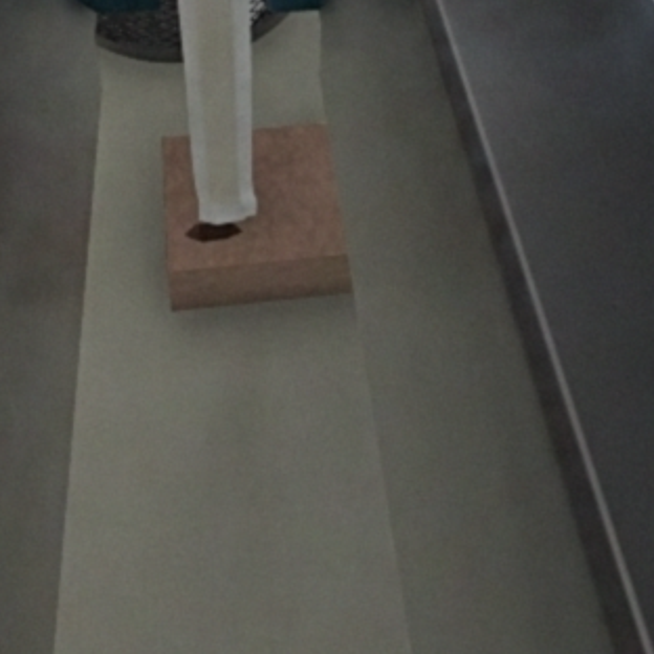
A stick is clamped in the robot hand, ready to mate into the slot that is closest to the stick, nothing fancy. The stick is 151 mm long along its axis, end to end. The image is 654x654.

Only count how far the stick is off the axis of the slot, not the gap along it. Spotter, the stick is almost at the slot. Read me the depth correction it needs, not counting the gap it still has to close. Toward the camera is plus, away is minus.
-5 mm
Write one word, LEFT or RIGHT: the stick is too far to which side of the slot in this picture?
RIGHT
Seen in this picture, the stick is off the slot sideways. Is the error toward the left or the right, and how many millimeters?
Toward the right, 3 mm
